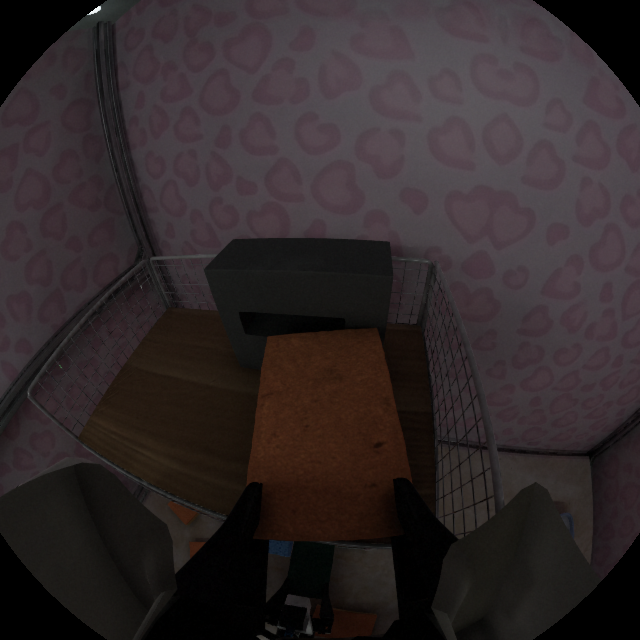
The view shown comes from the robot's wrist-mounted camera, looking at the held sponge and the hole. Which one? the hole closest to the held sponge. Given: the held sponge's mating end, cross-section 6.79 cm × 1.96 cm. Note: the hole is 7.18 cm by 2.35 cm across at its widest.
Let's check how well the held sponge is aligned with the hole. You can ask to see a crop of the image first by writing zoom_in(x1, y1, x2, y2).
zoom_in(150, 260, 500, 610)
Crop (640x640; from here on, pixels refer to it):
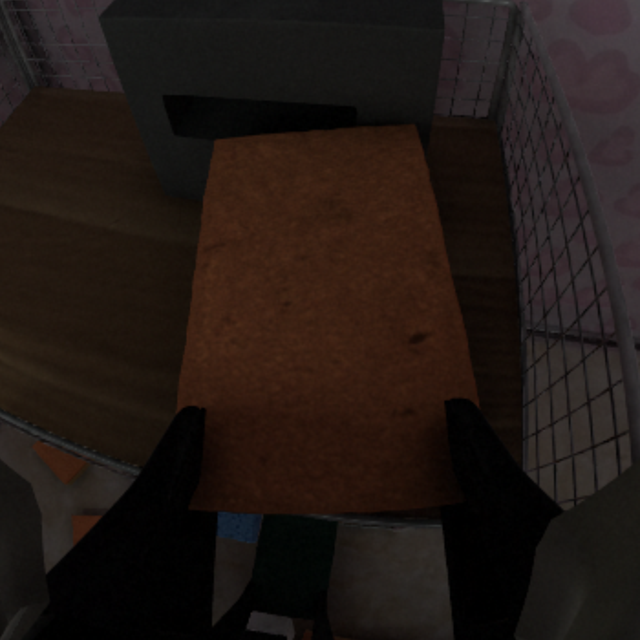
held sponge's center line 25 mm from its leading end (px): (317, 204)

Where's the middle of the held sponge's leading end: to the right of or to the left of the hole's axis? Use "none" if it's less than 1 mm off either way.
right

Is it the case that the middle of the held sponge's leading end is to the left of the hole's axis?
no
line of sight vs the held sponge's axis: 45.0 degrees

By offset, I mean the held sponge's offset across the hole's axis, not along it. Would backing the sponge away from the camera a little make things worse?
No

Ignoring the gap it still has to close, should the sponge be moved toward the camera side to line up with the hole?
No
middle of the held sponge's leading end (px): (315, 146)
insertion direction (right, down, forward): [0.18, -0.66, 0.73]
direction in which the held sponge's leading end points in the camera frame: [-0.02, -0.65, 0.76]
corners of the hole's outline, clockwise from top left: (159, 92), (356, 106), (356, 155), (174, 137)
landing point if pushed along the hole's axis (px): (319, 131)
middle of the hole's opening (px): (257, 124)
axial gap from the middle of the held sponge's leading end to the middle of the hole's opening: 7 mm

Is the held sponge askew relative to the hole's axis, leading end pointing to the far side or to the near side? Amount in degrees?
4.2 degrees to the far side

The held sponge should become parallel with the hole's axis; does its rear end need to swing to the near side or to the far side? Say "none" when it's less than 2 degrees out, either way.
far side

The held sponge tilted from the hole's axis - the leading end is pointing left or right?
left

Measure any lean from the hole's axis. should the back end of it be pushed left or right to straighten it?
left
